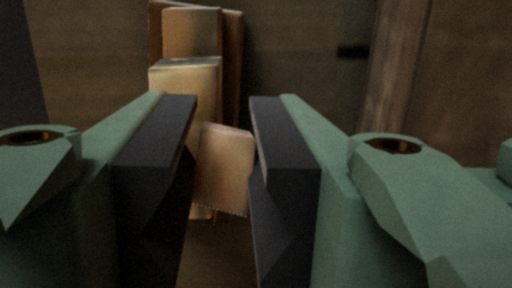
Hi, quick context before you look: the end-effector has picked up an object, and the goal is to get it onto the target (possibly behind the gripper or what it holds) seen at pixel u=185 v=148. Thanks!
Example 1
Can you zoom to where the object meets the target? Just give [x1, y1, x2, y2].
[130, 0, 410, 280]
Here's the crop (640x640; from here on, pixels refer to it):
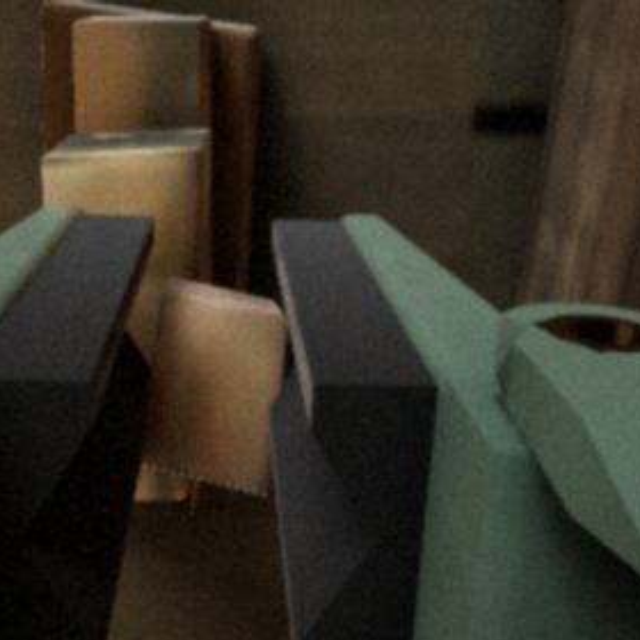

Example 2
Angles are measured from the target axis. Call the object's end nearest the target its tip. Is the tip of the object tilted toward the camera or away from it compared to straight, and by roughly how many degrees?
Away from the camera, 14°

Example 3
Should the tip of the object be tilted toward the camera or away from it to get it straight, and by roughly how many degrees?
Toward the camera, 14°

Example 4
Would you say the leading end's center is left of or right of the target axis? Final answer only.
right

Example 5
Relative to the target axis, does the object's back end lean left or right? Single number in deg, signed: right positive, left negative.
0

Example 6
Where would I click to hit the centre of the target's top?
(126, 340)

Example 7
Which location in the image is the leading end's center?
(215, 371)

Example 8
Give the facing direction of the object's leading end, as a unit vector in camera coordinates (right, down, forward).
[-0.07, -0.15, 0.99]

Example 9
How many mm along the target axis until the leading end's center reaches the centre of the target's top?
4.3 mm

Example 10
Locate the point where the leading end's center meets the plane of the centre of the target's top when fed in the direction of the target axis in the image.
(218, 357)
